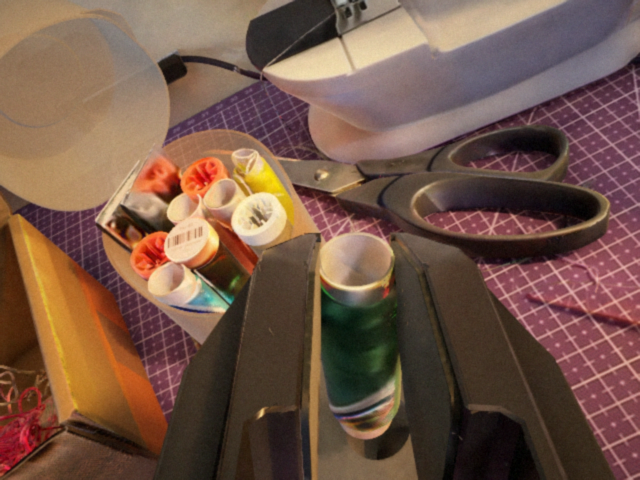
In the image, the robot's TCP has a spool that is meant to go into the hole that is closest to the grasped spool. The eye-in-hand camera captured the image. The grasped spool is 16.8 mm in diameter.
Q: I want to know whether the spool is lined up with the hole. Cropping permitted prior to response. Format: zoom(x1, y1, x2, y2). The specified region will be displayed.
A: zoom(150, 120, 510, 480)
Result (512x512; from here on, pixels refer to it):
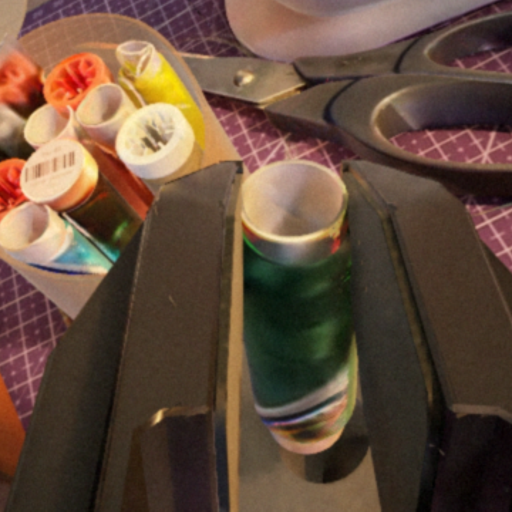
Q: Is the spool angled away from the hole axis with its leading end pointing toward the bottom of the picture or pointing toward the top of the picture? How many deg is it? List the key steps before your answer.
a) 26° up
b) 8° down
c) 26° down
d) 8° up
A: Leading end at [305, 416]
50 mm back along its center line: [294, 229]
If it were straight, that would be at [191, 290]
The difference has a component of 51.3 px toward the top of the picture
At about 7.12 px/mm, that's 51.3 / 7.12 = 7.2 mm
Its tail end leans asin(7.2 / 50) = 8° that way, so its leading end points toward the bottom of the picture
So: b
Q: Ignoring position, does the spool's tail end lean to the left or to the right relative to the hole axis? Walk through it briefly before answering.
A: Leading end at [305, 416]
50 mm back along its center line: [294, 229]
If it were straight, that would be at [191, 290]
The difference has a component of 98.3 px to the right
At about 7.73 px/mm, that's 98.3 / 7.73 = 12.7 mm
Its tail end leans asin(12.7 / 50) = 15° that way, so its leading end points to the left
So: right
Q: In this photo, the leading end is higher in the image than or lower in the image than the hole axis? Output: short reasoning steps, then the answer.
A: Leading end at [305, 416], hole at [323, 432]
Gap along the axis ≈ 15.9 mm
Pushed straight in, it lands at [329, 443]
Its miss has a component of 11.2 px toward the bottom of the picture
Scale that way ≈ 5.43 px/mm
Offset = 11.2 / 5.43 = 2.1 mm
So: lower
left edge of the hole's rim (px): [276, 438]
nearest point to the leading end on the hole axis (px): [298, 405]
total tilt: 17°
